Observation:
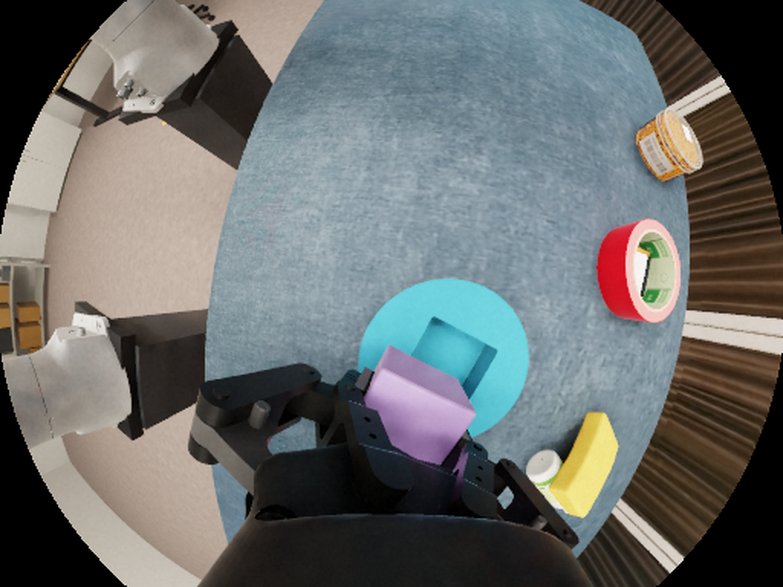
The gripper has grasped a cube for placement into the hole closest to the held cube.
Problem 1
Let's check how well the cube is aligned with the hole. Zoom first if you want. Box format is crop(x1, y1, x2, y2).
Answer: crop(270, 190, 570, 490)
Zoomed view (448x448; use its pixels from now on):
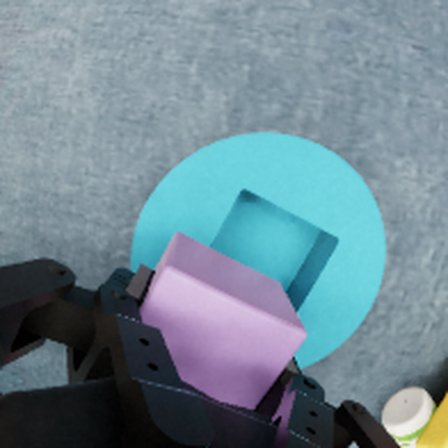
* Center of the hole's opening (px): [263, 266]
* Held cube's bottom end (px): [200, 307]
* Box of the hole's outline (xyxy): [184, 187, 340, 336]
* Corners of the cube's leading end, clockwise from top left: [176, 229], [281, 282], [220, 374], [122, 328]
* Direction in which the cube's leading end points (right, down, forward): [0.05, -0.02, 1.00]
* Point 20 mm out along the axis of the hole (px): [270, 279]
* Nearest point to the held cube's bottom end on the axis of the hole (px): [271, 281]
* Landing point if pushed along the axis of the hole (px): [200, 290]
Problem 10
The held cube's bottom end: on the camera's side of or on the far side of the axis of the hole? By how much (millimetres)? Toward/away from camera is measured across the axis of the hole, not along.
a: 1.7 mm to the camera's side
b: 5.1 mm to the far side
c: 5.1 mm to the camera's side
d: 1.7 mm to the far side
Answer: b
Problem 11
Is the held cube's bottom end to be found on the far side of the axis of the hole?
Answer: Yes
